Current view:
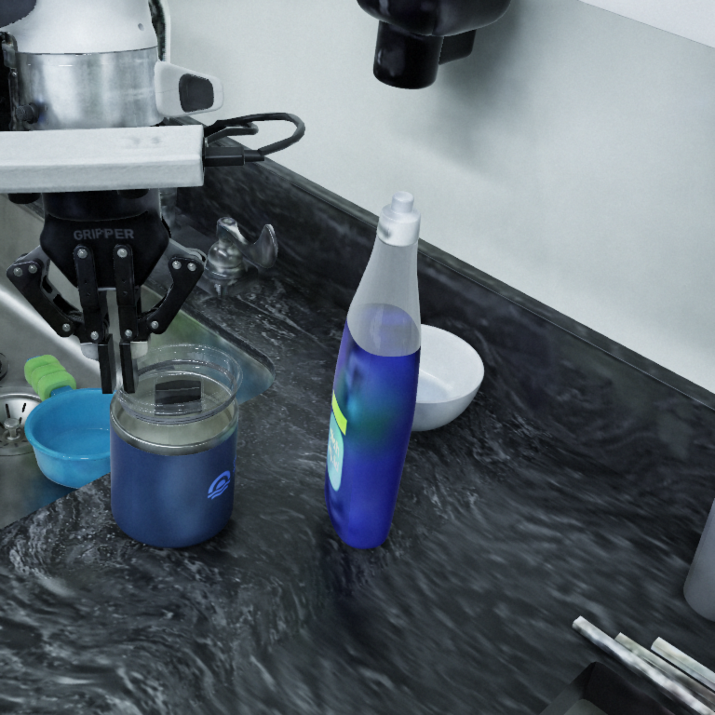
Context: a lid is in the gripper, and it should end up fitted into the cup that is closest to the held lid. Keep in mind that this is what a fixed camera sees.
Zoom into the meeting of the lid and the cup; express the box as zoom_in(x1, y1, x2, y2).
zoom_in(80, 310, 290, 520)
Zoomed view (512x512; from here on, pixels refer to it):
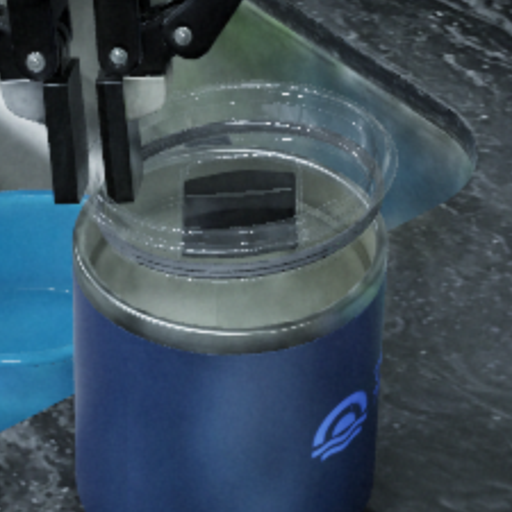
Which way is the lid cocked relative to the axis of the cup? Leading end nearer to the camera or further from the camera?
Nearer
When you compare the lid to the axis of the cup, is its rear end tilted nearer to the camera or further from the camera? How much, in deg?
5 deg further
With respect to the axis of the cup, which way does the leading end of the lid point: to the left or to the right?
Right
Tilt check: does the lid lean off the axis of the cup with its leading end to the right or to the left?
Right
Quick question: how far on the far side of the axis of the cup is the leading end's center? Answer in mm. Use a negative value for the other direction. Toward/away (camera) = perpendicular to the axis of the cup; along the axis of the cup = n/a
3.0
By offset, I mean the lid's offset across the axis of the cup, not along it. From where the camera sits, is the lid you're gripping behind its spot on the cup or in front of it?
Behind
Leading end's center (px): (242, 209)
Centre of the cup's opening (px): (231, 233)
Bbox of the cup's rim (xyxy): [83, 148, 377, 326]
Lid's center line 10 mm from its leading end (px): (239, 179)
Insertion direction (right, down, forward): [-0.11, 0.82, 0.57]
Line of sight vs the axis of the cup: 52 deg
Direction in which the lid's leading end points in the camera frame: [0.00, 0.86, 0.50]
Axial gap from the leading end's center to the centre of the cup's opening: 6.8 mm
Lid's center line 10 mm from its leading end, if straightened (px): (242, 181)
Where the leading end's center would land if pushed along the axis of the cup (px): (241, 227)
